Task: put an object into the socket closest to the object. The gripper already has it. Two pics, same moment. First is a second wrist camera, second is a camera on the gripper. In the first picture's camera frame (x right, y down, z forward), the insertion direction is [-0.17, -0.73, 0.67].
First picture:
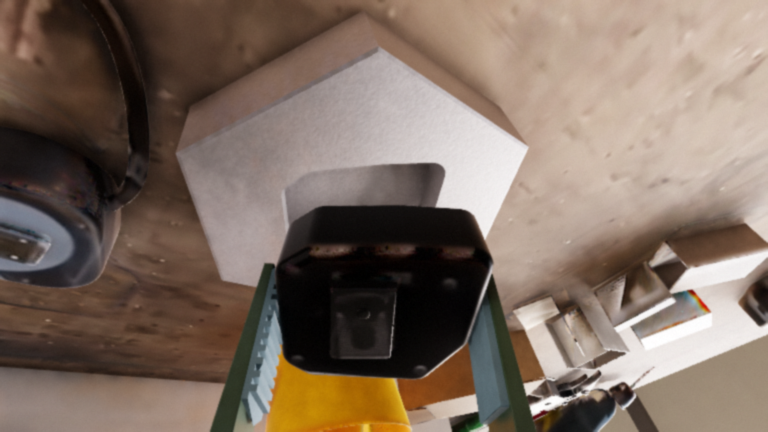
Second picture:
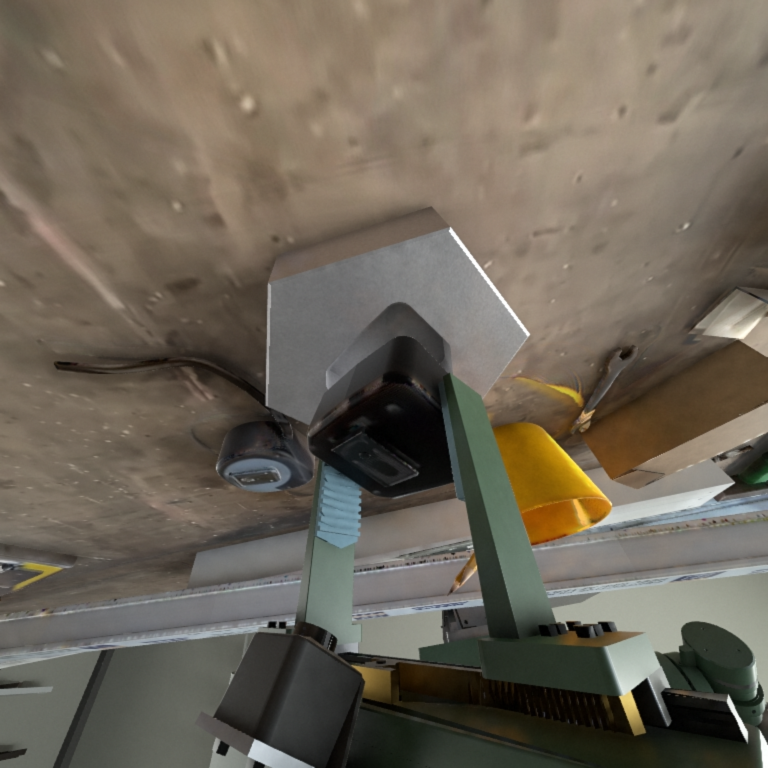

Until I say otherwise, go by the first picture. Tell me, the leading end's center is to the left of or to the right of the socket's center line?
Right
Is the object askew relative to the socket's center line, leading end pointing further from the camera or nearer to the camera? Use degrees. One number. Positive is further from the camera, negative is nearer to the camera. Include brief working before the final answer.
If it were straight, the object would be seen about 56° from end-on
It's seen about 42° from end-on
Its back end leans 56 - 42 = 14° nearer to the camera, so its leading end points further from the camera
Answer: 14
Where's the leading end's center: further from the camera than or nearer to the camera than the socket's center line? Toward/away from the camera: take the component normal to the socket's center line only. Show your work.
The first picture: leading end at (377, 270), socket at (362, 220)
The second picture: leading end at (397, 409), socket at (392, 372)
Let g be the gap along the axis, d the offset away from the first picture's camera, and s the offset to the right in the first picture
s ≈ 2.6 mm
In the first picture it looks 22.4 mm out along the axis: 0.75 g + 0.67 d - 0.01 s = 22.4
In the second picture it looks -1.9 mm across the axis (right is positive): 0.7 d + 0.71 s = -1.9
Solving: g = 34.7 mm, d = -5.4 mm
Answer: Nearer
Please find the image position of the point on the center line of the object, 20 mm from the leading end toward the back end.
(377, 306)
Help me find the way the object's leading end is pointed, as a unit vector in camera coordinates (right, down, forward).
[-0.01, -0.55, 0.83]
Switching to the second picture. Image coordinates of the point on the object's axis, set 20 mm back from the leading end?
(392, 439)
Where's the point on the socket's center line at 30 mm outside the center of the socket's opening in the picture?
(400, 408)
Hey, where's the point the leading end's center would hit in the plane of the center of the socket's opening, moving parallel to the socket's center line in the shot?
(388, 366)
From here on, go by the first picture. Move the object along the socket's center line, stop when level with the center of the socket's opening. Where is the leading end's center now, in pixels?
(365, 212)
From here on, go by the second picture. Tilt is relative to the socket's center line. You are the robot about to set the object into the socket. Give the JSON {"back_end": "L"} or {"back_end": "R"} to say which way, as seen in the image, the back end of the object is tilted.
{"back_end": "L"}
